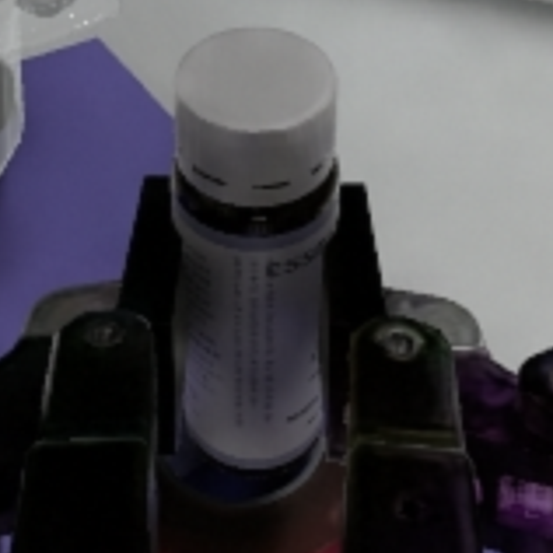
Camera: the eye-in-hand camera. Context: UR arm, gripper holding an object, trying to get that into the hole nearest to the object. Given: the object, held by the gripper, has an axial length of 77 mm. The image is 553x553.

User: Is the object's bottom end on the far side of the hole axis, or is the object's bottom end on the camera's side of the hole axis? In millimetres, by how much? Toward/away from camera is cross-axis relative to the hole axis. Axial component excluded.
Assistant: far side, 0.6 mm
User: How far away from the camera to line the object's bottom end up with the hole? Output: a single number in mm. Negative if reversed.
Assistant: -0.6
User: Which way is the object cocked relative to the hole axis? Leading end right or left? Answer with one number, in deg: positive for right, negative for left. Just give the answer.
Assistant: 0.5
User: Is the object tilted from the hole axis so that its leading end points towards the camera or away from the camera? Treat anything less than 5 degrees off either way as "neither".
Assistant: away
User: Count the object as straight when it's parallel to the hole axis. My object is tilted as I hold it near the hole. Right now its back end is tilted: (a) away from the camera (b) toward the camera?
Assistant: b
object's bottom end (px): (254, 418)
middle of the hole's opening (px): (240, 429)
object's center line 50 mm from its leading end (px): (255, 216)
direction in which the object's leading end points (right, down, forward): [0.01, 0.80, 0.61]
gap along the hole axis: 2.2 mm
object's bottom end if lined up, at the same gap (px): (240, 421)
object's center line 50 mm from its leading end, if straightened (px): (258, 188)
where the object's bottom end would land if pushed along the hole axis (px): (254, 426)
